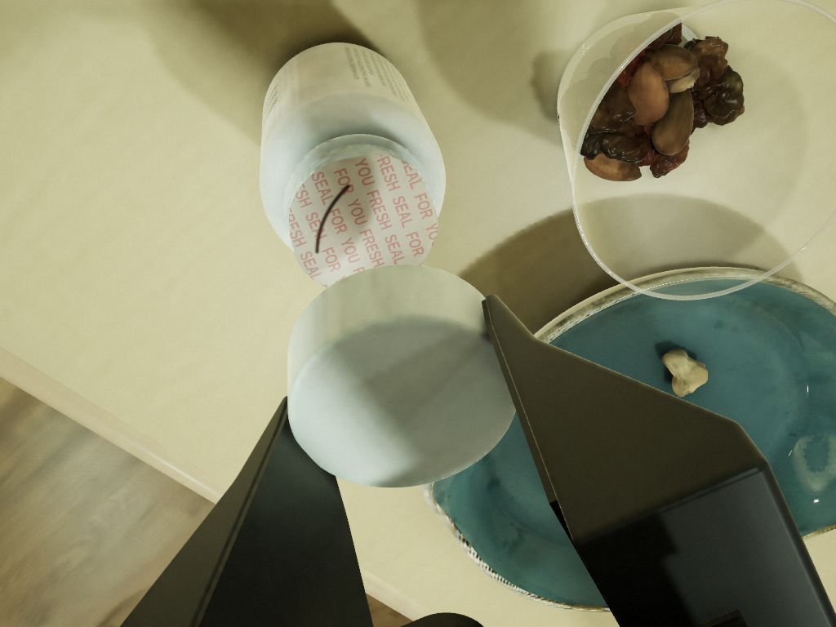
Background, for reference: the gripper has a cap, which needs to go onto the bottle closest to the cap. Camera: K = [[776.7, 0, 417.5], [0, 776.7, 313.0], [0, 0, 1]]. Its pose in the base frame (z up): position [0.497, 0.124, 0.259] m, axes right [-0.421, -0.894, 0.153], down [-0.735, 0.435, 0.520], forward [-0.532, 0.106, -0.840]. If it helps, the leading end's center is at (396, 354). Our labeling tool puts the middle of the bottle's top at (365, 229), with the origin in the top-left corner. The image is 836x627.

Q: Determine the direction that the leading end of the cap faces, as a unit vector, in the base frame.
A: [0.05, -0.06, -1.00]
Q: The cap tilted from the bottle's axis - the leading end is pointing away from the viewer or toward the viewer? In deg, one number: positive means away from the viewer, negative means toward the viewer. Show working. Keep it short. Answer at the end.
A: If it were straight, the cap would be seen about 35° from end-on
It's seen about 39° from end-on
Its back end leans 39 - 35 = 4° away from the viewer, so its leading end points toward the viewer
So: -4
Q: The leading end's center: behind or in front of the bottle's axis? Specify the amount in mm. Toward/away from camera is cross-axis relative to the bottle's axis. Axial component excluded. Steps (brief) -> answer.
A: Leading end at (396, 354), bottle at (365, 229)
Gap along the axis ≈ 40.3 mm
Pushed straight on, it lands at (375, 263)
Its miss has a component of 35.8 px away from the viewer
Scale that way ≈ 3.62 px/mm
Offset = 35.8 / 3.62 = 9.9 mm
So: Behind, 9.9 mm
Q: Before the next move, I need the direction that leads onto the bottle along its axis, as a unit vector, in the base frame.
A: [0.00, 0.00, -1.00]
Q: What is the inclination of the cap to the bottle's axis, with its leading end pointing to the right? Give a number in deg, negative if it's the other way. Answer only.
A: 2
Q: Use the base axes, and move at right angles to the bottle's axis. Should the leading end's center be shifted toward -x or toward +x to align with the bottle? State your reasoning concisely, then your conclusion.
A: Move to the right ≈ -0.4 mm, along [-0.27, -0.96, 0.00]
Move away from the viewer ≈ -9.9 mm, along [-0.96, 0.27, 0.00]
x: -0.4 × -0.27 + -9.9 × -0.96 = 9.6 mm
So: +x
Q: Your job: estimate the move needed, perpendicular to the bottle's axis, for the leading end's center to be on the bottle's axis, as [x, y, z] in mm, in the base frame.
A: [9.6, -2.2, 0.0]
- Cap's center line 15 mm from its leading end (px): (404, 403)
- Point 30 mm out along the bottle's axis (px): (379, 290)
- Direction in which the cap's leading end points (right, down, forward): [-0.12, -0.58, 0.80]
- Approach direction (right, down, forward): [-0.15, -0.52, 0.84]
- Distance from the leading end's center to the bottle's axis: 9.9 mm
